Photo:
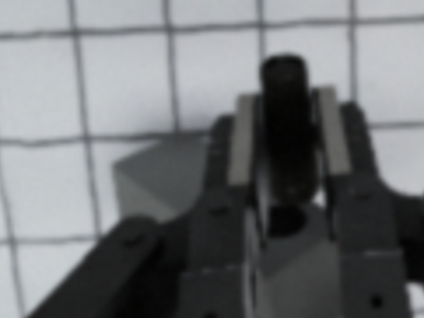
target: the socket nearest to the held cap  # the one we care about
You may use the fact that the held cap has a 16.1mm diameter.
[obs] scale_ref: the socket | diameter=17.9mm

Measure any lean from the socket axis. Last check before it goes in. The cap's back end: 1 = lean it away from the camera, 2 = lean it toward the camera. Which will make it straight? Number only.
1
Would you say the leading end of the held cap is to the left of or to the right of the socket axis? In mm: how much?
right, 6.1 mm
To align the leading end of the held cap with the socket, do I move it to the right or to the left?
left
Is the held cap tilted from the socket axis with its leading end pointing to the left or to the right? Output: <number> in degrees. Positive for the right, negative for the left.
1
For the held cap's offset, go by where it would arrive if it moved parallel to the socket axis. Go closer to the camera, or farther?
Farther.
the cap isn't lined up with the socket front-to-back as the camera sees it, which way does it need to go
back, away from the camera
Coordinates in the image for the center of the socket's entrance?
(279, 220)
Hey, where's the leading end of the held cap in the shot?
(296, 186)
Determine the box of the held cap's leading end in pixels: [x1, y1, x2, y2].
[269, 168, 322, 206]
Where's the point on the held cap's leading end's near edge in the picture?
(298, 206)
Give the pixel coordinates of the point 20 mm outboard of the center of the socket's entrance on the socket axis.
(274, 164)
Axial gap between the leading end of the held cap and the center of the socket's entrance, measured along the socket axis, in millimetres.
16.0 mm
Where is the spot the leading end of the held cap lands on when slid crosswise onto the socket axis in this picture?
(275, 176)
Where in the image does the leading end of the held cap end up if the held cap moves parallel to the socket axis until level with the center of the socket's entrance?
(300, 232)
